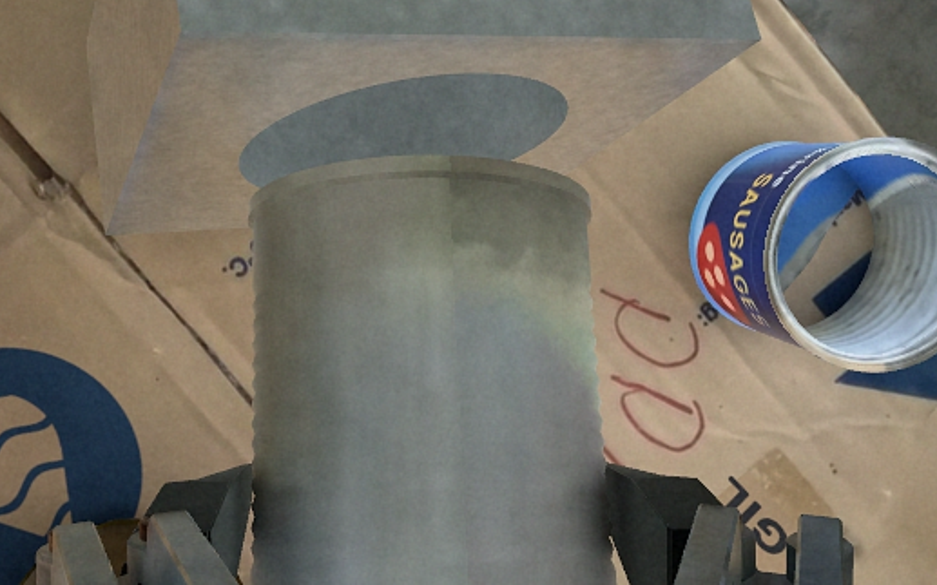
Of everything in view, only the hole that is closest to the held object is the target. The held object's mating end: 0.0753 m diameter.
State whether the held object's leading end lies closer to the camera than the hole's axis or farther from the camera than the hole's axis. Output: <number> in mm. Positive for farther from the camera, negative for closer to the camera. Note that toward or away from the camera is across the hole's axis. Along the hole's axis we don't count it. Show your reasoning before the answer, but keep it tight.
Leading end at (418, 210), hole at (403, 144)
Gap along the axis ≈ 18.7 mm
Pushed straight in, it lands at (403, 133)
Its miss has a component of 10.5 px closer to the camera
Scale that way ≈ 1.47 px/mm
Offset = 10.5 / 1.47 = 7.1 mm
Answer: -7.1

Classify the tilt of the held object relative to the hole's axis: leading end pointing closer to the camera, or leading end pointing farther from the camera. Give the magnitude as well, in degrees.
1 deg farther

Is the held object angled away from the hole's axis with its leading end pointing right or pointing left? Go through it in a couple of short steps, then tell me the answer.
Leading end at (418, 210)
50 mm back along its center line: (421, 438)
If it were straight, that would be at (460, 435)
The difference has a component of 38.1 px left
At about 4.76 px/mm, that's 38.1 / 4.76 = 8.0 mm
Its rear end leans asin(8.0 / 50) = 9° that way, so its leading end points right
Answer: Right

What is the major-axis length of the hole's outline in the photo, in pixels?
335

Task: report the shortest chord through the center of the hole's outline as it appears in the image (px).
110

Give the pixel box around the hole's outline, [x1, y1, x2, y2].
[238, 73, 568, 198]

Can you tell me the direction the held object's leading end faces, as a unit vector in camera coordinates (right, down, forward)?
[0.00, -0.96, 0.28]
